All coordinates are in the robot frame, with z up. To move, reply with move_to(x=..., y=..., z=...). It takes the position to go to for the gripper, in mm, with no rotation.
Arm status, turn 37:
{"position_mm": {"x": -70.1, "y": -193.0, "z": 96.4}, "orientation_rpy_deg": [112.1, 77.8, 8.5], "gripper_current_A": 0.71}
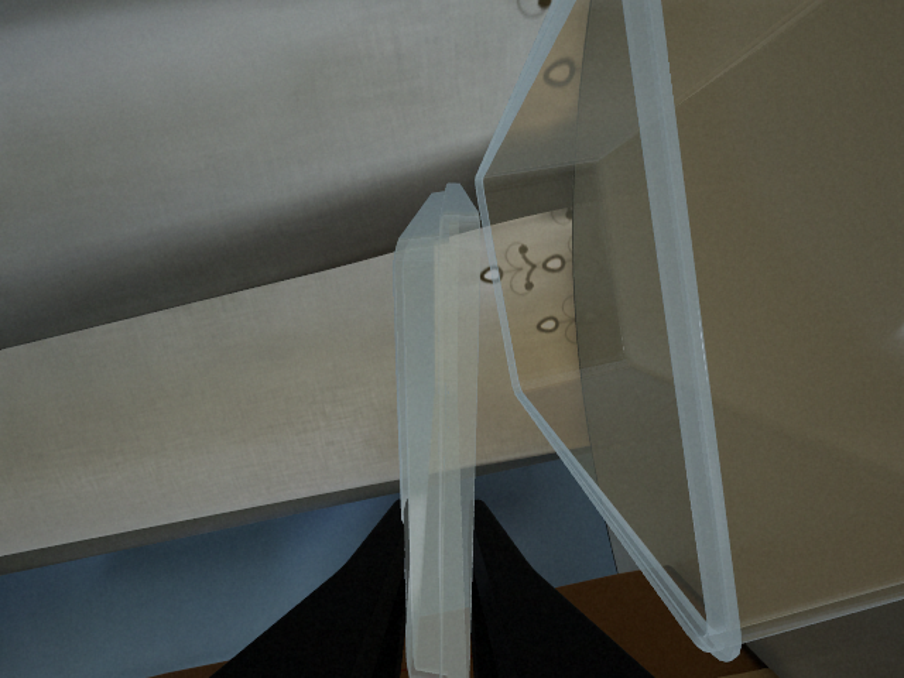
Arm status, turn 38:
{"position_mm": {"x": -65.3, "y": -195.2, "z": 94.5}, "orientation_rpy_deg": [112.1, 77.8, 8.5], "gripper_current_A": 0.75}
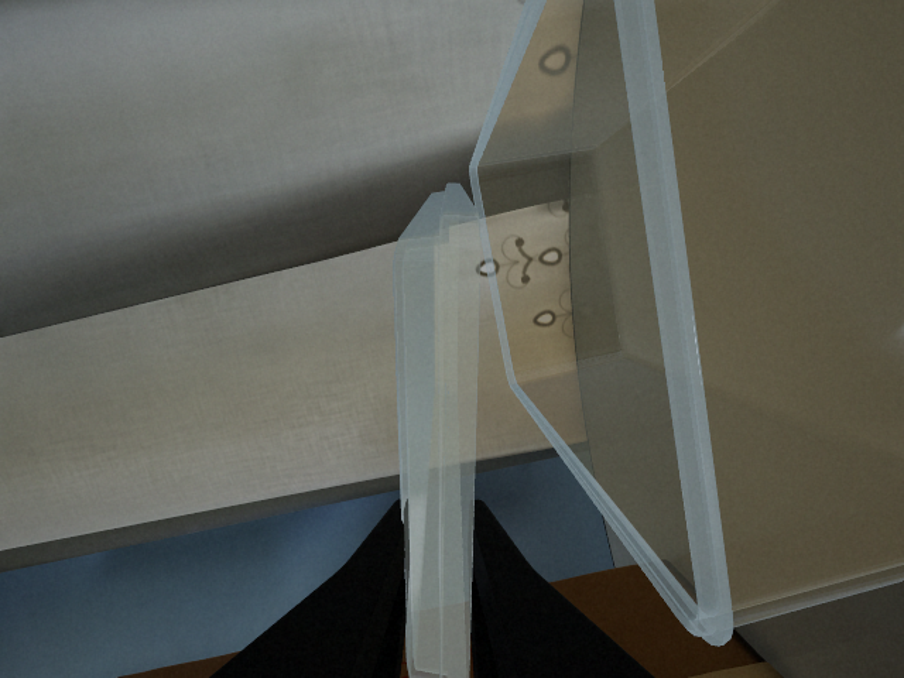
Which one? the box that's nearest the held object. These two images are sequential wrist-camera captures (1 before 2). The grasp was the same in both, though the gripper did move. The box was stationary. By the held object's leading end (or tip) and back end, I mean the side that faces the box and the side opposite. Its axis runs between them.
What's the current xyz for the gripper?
{"x": -65.3, "y": -195.2, "z": 94.5}

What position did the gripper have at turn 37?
{"x": -70.1, "y": -193.0, "z": 96.4}

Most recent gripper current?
0.75 A
